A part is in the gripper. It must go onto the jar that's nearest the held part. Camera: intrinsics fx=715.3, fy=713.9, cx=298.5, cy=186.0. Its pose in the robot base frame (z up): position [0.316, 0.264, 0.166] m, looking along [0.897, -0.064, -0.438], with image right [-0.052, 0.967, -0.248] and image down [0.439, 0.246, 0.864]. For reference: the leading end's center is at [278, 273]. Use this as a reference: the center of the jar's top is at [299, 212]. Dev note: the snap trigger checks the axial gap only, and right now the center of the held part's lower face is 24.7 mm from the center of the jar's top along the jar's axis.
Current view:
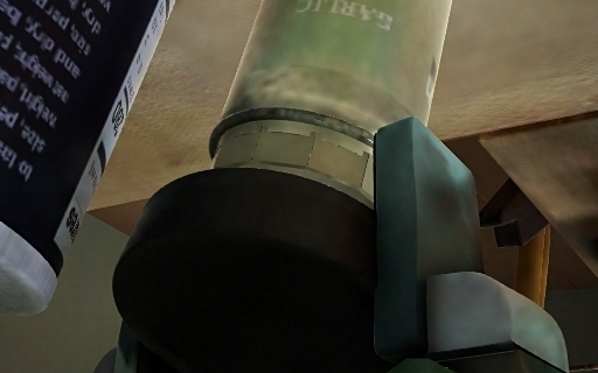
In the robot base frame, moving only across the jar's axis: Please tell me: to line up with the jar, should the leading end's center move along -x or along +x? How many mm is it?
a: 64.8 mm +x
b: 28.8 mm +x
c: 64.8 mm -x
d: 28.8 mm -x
b

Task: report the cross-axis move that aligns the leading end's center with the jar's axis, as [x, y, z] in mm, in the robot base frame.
[28.8, -1.2, 0.0]

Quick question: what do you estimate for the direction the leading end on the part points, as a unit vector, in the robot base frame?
[0.28, 0.00, -0.96]

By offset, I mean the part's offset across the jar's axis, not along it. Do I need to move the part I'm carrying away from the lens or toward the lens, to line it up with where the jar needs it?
I need to move it away from the lens.

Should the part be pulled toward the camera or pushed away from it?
pushed

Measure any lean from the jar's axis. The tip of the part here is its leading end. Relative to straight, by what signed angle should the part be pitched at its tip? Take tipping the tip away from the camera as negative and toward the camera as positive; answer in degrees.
+16°
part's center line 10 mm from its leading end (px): [263, 323]
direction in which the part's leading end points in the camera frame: [0.23, -0.71, 0.67]
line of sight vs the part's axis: 55°
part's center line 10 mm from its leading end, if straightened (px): [262, 330]
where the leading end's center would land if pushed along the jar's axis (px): [313, 150]
